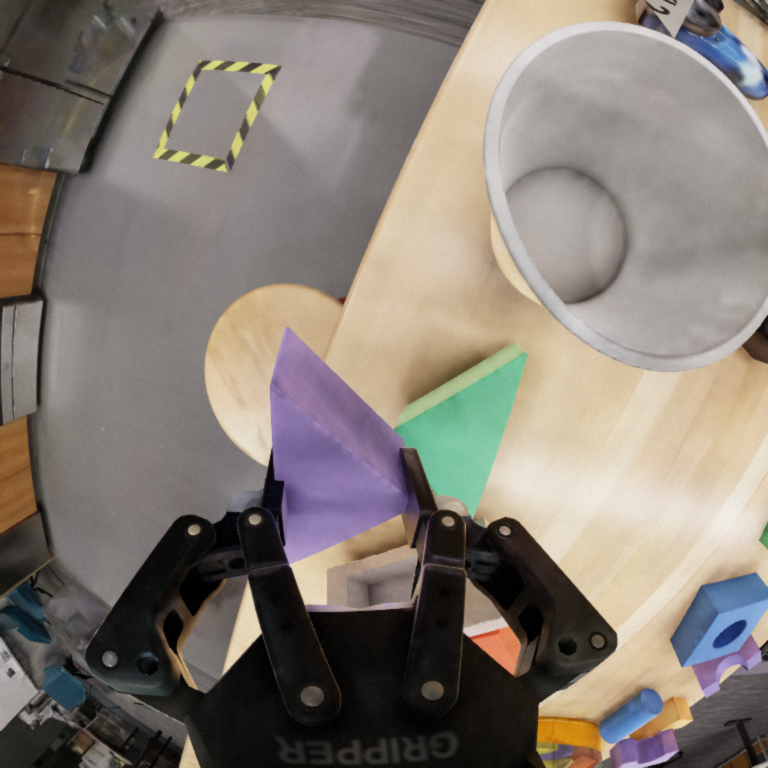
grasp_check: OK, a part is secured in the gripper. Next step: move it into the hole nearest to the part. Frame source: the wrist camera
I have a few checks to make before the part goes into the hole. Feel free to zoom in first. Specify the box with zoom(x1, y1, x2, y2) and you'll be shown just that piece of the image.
zoom(110, 300, 570, 760)
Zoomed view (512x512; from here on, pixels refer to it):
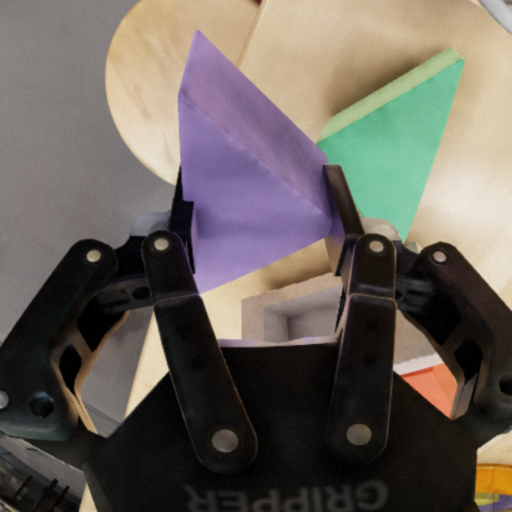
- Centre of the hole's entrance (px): (321, 323)
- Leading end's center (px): (259, 229)
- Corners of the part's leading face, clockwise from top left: (199, 227), (327, 154), (343, 230), (194, 297)
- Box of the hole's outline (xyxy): [263, 270, 394, 369]
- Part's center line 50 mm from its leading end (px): (165, 164)
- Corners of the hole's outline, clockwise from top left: (263, 306), (381, 270), (394, 340), (265, 369)
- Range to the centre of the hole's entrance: 23.4 cm
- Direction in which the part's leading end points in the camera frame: [0.59, 0.62, 0.52]
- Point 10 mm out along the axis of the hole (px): (312, 319)
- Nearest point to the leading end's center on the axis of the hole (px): (227, 280)
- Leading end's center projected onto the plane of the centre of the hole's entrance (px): (344, 284)
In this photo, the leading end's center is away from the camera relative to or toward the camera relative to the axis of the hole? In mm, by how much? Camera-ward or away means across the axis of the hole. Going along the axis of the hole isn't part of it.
Toward, 1 mm
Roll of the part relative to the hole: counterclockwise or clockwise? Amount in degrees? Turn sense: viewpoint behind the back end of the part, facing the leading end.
Counterclockwise, 4 degrees
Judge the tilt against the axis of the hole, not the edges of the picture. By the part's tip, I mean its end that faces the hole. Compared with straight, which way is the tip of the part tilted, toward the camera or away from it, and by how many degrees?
Toward the camera, 5°
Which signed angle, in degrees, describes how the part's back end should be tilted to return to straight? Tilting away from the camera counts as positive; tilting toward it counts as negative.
-5°
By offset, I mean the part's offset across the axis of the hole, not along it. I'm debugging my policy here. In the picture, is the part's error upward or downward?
Upward
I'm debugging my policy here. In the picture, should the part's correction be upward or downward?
Downward
